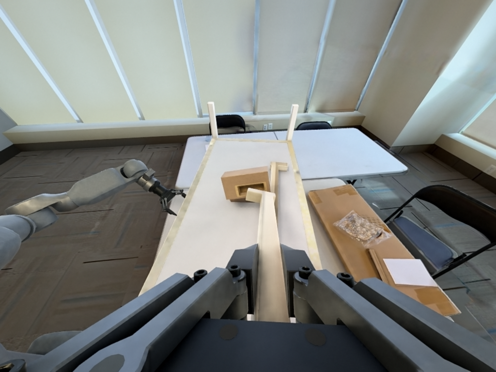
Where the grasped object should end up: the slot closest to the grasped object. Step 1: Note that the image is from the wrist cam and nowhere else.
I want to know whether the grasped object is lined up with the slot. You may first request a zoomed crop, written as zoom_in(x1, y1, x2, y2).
zoom_in(170, 160, 320, 310)
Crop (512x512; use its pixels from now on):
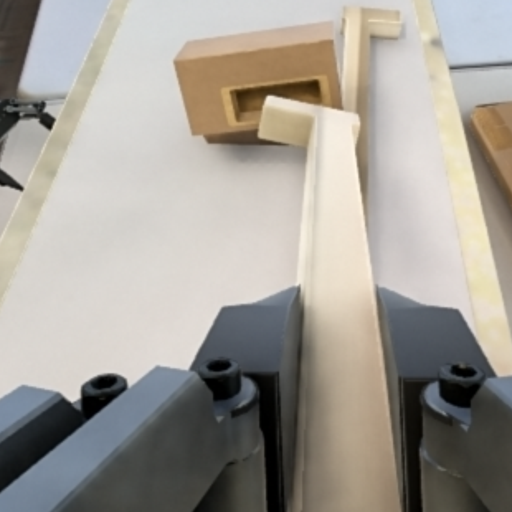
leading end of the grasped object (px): (309, 120)
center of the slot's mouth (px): (276, 101)
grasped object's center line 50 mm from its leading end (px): (305, 161)
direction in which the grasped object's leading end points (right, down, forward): [0.10, -0.26, 0.96]
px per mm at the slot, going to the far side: 1.8
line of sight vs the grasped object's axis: 18°
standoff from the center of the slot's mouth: 19.3 mm
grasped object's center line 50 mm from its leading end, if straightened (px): (304, 179)
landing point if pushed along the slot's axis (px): (310, 102)
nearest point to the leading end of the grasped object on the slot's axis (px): (272, 118)
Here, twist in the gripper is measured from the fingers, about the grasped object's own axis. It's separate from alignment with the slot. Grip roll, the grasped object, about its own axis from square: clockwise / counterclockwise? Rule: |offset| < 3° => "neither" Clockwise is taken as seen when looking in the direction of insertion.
clockwise
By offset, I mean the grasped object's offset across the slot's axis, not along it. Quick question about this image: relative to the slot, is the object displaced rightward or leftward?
It's displaced rightward.
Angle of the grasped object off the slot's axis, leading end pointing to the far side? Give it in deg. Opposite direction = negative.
8
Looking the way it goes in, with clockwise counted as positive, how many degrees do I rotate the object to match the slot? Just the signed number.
-20
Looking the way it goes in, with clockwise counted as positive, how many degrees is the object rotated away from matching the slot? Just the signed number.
+20
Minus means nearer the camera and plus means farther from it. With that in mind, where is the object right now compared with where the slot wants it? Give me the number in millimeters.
-2.1 mm
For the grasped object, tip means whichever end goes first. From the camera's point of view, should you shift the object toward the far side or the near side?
The far side
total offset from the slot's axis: 16.8 mm
